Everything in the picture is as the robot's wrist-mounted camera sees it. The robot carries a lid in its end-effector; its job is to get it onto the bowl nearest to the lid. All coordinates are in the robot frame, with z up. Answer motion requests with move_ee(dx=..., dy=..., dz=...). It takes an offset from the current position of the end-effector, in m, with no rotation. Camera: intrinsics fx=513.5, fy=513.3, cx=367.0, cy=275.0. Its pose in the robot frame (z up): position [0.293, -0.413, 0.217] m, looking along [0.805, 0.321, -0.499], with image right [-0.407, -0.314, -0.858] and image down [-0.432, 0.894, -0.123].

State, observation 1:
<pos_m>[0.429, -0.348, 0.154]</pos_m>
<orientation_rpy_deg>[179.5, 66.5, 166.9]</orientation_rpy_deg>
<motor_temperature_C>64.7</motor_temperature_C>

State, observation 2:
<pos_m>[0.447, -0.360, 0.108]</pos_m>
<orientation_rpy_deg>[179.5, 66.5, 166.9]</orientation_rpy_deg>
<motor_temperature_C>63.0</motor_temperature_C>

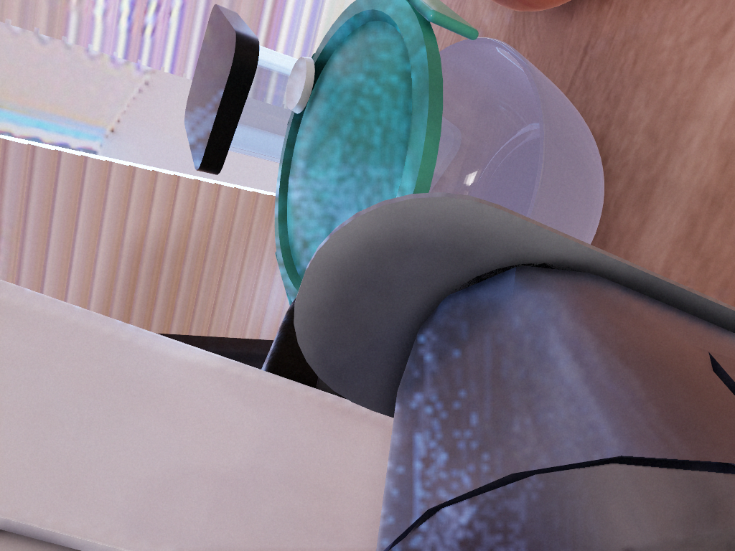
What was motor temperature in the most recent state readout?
63.0 C

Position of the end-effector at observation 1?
[0.429, -0.348, 0.154]

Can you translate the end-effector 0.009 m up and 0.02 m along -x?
move_ee(dx=-0.020, dy=0.000, dz=0.009)

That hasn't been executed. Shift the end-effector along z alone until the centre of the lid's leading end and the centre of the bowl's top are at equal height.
move_ee(dx=0.000, dy=0.000, dz=-0.027)
